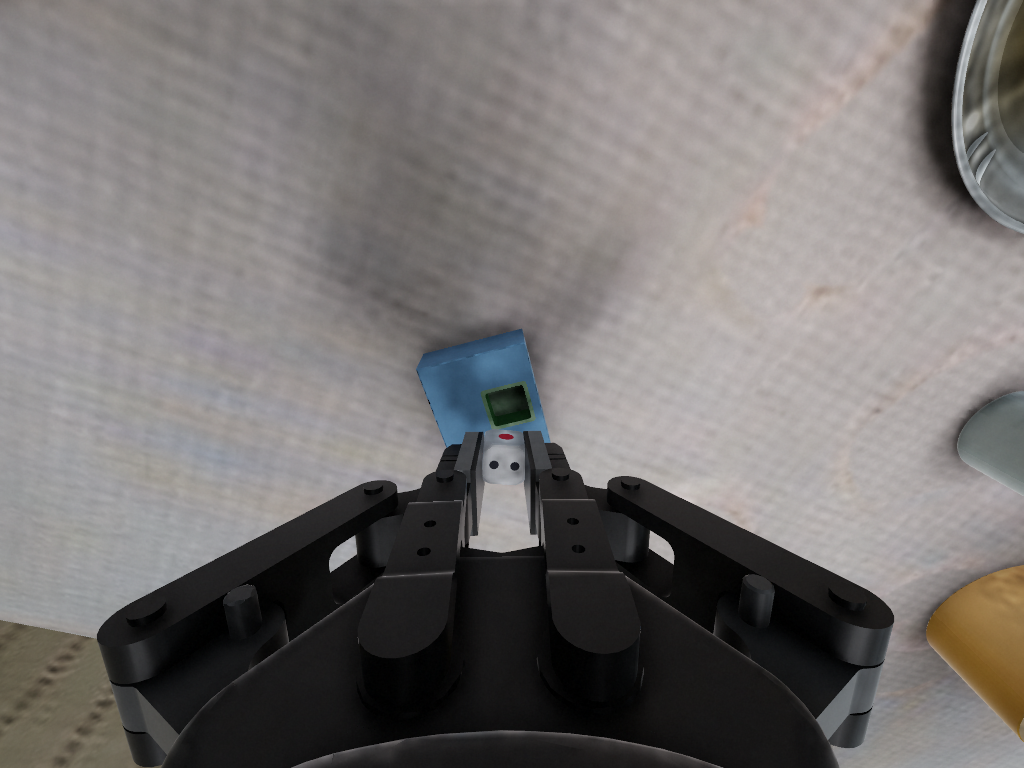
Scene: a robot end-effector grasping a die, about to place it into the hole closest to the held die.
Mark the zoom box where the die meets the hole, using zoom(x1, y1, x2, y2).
zoom(440, 340, 600, 500)
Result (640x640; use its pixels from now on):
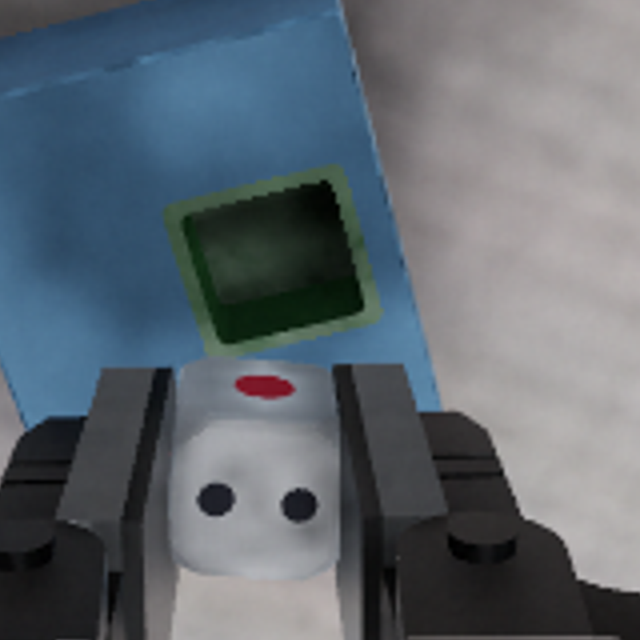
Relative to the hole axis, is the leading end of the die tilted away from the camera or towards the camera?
away
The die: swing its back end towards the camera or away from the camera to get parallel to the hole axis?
away
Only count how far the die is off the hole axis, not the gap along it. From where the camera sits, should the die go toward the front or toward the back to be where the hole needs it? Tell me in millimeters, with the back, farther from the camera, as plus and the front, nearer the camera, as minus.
-7.6 mm
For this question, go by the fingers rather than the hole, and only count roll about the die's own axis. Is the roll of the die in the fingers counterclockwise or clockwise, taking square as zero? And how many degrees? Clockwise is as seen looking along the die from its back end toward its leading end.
clockwise, 6.1°
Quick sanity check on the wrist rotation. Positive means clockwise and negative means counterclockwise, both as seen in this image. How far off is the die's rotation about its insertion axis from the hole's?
20.2°
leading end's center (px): [255, 432]
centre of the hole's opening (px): [274, 265]
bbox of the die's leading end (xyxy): [167, 350, 344, 512]
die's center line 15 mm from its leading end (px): [257, 501]
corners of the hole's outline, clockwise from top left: [177, 216], [331, 178], [367, 312], [219, 347]
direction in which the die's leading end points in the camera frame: [-0.03, -0.26, 0.96]
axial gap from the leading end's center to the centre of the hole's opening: 21.1 mm
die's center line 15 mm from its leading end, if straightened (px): [257, 525]
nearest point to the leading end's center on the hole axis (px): [279, 366]
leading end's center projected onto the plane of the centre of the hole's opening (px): [253, 325]
